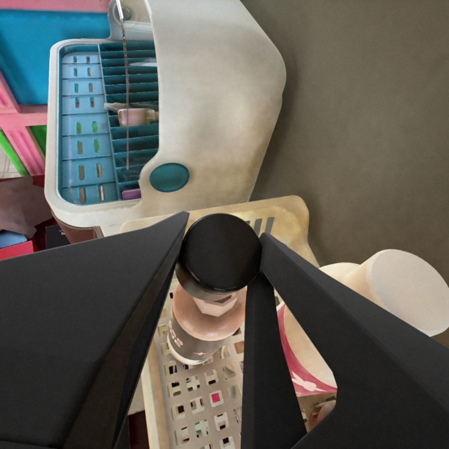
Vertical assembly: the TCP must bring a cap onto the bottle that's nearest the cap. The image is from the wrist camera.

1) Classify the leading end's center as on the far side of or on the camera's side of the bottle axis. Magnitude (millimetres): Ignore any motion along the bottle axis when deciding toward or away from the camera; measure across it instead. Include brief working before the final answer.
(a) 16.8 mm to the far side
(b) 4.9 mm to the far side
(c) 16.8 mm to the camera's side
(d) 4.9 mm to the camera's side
Leading end at [210, 265], bottle at [218, 283]
Gap along the axis ≈ 26.6 mm
Pushed straight on, it lands at [204, 290]
Its miss has a component of 10.2 px towards the camera
Scale that way ≈ 2.07 px/mm
Offset = 10.2 / 2.07 = 4.9 mm
=> d
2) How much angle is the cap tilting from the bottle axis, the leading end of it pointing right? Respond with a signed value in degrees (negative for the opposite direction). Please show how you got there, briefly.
Leading end at [210, 265]
10 mm back along its center line: [215, 257]
If it were straight, that would be at [213, 252]
The difference has a component of 3.7 px right
At about 2.89 px/mm, that's 3.7 / 2.89 = 1.3 mm
Its top leans asin(1.3 / 10) = 7° that way, so its leading end points left
=> -7
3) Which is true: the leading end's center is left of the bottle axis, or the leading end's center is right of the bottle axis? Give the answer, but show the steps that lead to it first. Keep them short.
Leading end at [210, 265], bottle at [218, 283]
Gap along the axis ≈ 26.6 mm
Pushed straight on, it lands at [204, 290]
Its miss has a component of 11.8 px left
Scale that way ≈ 2.17 px/mm
Offset = 11.8 / 2.17 = 5.4 mm
=> Left
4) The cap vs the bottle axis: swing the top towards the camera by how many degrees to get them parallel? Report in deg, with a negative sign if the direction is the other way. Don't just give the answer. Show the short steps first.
Leading end at [210, 265]
10 mm back along its center line: [215, 257]
If it were straight, that would be at [213, 252]
The difference has a component of 4.1 px towards the camera
At about 2.57 px/mm, that's 4.1 / 2.57 = 1.6 mm
Its top leans asin(1.6 / 10) = 9° that way, so its leading end points away from the camera
=> -9
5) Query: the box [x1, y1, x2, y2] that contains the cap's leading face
[174, 232, 243, 300]
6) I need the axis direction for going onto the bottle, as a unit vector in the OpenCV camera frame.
[-0.15, 0.55, 0.82]
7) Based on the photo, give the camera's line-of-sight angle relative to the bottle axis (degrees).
23
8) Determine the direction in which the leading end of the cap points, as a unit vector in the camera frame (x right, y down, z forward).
[-0.23, 0.38, 0.90]
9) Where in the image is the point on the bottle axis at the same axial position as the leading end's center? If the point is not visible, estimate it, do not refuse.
[227, 257]
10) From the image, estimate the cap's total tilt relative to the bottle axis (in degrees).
12
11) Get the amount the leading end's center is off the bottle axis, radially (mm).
7.3
